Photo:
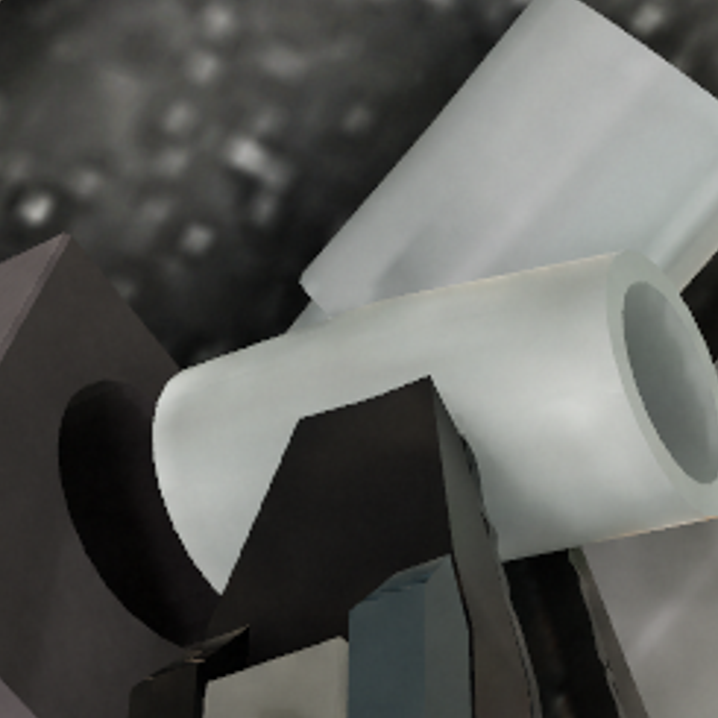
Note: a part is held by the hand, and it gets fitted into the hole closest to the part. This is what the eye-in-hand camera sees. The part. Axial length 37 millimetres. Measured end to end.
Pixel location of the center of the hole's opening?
[156, 515]

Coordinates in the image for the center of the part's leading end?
[237, 494]

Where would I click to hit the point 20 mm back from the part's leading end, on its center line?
[459, 437]

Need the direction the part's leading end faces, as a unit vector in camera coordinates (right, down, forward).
[-0.79, 0.28, 0.55]

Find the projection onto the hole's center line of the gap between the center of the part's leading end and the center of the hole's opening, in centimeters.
0.7

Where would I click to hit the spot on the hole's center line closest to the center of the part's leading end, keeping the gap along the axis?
[222, 491]

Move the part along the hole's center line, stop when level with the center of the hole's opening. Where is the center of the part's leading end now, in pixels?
[172, 518]

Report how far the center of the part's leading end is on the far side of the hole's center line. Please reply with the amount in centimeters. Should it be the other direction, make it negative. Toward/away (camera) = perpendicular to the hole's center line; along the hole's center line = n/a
0.2

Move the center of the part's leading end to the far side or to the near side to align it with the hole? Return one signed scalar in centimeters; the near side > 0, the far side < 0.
0.2

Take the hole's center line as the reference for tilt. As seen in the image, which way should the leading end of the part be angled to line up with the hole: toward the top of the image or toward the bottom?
bottom

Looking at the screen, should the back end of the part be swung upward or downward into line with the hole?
upward

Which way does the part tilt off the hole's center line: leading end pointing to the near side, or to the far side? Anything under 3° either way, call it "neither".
neither
